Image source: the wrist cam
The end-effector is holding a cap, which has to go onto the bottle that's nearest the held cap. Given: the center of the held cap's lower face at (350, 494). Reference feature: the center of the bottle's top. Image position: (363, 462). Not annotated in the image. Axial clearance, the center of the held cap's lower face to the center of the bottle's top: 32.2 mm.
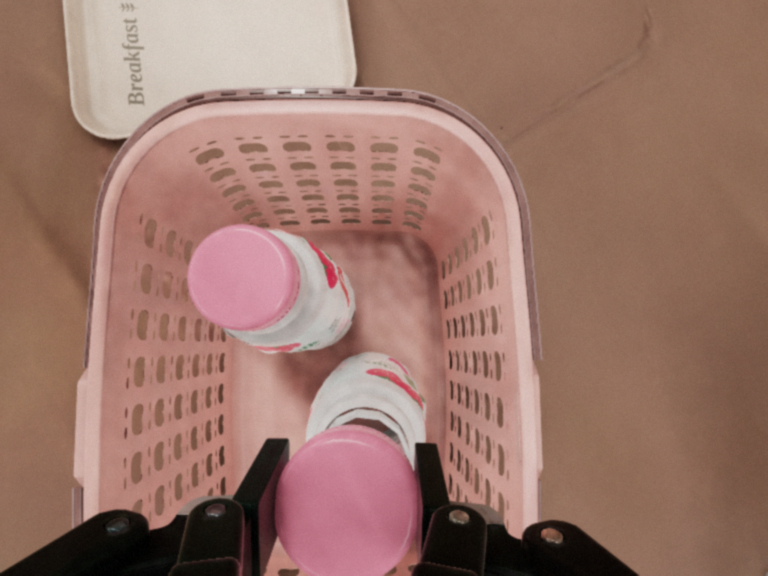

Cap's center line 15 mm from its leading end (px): (346, 507)
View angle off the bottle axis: 14 degrees
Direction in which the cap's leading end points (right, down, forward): [-0.01, 0.17, 0.99]
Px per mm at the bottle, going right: 2.8
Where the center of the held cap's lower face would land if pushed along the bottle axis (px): (355, 467)
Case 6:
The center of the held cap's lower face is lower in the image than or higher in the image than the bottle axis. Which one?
Lower
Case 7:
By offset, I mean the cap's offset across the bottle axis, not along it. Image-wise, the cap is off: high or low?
Low
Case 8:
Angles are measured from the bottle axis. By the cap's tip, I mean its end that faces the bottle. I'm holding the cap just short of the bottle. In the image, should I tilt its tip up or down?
Up
